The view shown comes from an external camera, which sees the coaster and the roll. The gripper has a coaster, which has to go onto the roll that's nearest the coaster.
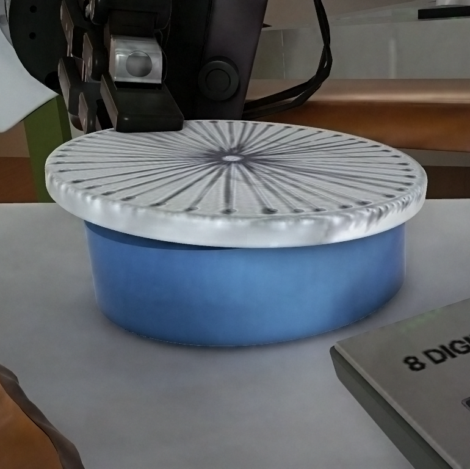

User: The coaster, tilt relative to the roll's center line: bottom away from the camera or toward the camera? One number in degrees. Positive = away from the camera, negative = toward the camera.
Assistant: 2
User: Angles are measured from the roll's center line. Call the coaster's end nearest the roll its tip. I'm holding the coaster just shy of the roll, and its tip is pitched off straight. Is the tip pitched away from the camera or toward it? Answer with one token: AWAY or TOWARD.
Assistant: AWAY
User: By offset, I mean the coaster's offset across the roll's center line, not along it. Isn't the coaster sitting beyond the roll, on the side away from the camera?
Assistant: No
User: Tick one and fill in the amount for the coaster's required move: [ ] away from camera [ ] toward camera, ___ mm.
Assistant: Away from camera, 16.1 mm
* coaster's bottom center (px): (233, 184)
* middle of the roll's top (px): (241, 195)
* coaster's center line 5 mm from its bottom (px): (234, 166)
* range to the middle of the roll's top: 22.1 cm
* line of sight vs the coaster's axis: 73 deg
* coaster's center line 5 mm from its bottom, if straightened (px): (232, 166)
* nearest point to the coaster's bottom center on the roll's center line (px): (239, 170)
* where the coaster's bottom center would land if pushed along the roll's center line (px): (236, 211)
